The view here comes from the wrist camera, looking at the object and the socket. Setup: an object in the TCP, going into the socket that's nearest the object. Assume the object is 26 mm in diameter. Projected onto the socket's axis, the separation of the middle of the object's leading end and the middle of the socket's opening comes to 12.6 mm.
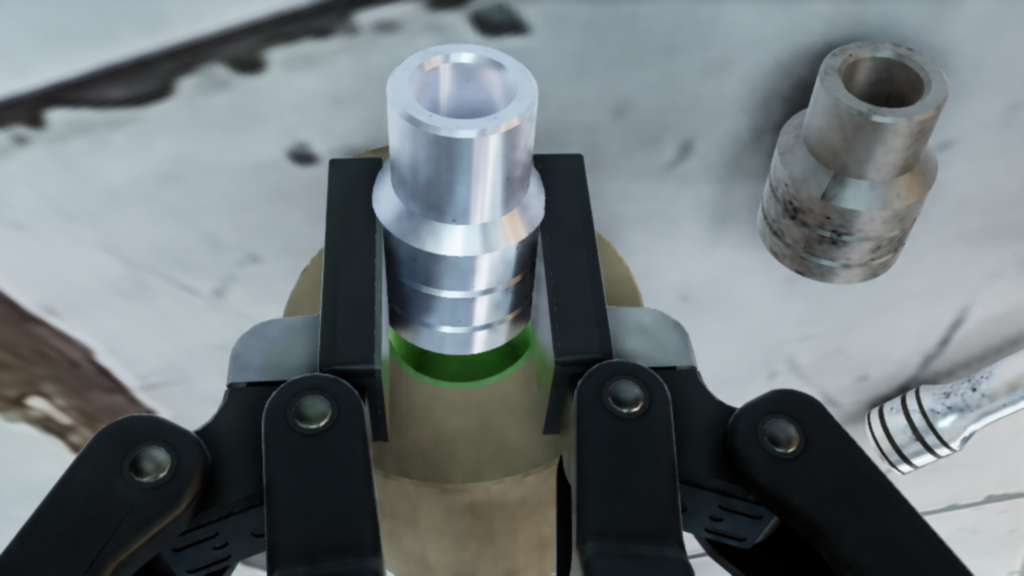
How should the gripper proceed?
Swing the object's rear end 5 degrees left and 3 degrees toward the camera, pivoting on its leading end. Move the object 4.3 mm away from the camera. Then guide it straight in.
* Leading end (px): (457, 295)
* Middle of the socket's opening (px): (462, 318)
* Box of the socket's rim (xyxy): [387, 260, 537, 382]
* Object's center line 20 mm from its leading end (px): (459, 207)
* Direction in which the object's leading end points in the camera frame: [-0.06, 0.66, 0.75]
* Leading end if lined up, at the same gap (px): (458, 274)
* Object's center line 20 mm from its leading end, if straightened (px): (448, 213)
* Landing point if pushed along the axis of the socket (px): (462, 338)
